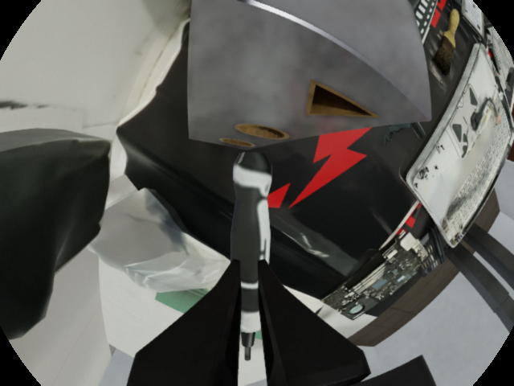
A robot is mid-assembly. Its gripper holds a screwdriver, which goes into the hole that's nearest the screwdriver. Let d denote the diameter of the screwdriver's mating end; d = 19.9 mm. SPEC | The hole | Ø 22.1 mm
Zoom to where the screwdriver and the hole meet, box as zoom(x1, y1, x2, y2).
zoom(150, 110, 370, 330)
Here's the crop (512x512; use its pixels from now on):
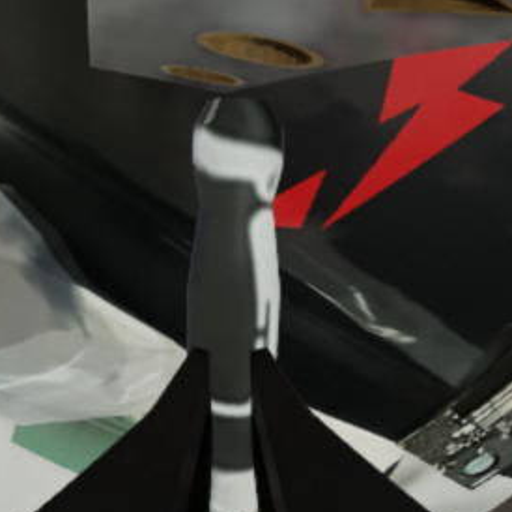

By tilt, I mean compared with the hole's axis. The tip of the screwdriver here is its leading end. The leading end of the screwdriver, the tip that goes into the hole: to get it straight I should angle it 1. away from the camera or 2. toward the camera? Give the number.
2

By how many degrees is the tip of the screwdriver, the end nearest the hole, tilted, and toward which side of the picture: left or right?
9° to the left

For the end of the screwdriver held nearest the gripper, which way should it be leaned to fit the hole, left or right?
left

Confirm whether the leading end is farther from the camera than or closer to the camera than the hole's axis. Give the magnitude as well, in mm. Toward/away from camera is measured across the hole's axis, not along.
7.0 mm farther

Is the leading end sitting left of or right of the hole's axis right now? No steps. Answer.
left

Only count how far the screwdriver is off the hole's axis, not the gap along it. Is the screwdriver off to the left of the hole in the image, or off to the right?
It's off to the left.
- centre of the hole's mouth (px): [260, 51]
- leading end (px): [239, 103]
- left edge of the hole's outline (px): [207, 41]
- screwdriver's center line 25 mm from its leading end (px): [235, 215]
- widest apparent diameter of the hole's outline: 106 px
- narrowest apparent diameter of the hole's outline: 23 px
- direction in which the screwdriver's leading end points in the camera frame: [0.03, -1.00, -0.03]
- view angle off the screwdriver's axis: 80°

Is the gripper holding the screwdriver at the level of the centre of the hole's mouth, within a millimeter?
no
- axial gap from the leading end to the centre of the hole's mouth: 10.9 mm
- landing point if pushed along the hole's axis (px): [248, 55]
